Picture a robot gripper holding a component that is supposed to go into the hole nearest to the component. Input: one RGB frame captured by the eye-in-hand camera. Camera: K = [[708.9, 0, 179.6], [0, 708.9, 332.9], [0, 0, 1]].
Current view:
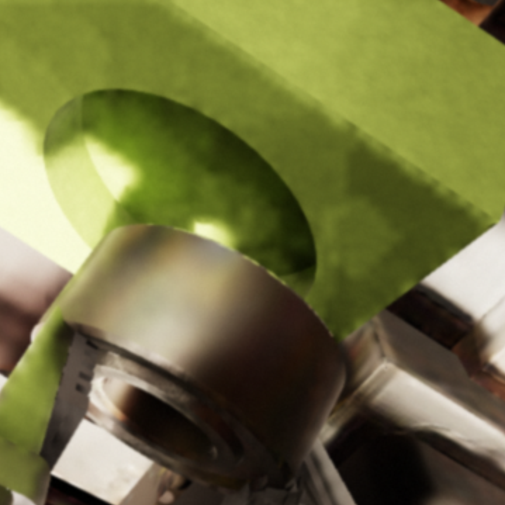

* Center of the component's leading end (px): (216, 320)
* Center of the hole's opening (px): (172, 222)
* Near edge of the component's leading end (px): (264, 263)
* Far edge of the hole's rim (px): (138, 288)
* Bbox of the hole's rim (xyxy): [43, 88, 316, 324]
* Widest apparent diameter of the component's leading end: 282 px
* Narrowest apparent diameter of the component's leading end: 126 px
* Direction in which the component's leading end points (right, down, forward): [0.50, -0.77, 0.40]
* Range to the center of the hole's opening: 13.0 cm
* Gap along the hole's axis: 1.03 cm
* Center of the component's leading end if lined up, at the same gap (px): (144, 262)
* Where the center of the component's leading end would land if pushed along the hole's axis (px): (240, 279)

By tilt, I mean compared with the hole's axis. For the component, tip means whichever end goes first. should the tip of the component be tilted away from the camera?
yes

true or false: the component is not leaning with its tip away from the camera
true

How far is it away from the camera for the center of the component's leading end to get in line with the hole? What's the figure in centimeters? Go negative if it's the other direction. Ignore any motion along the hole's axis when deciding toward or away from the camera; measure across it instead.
-0.35

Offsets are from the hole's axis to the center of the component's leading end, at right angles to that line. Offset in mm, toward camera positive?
-3.5 mm
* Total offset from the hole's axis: 1.65 cm
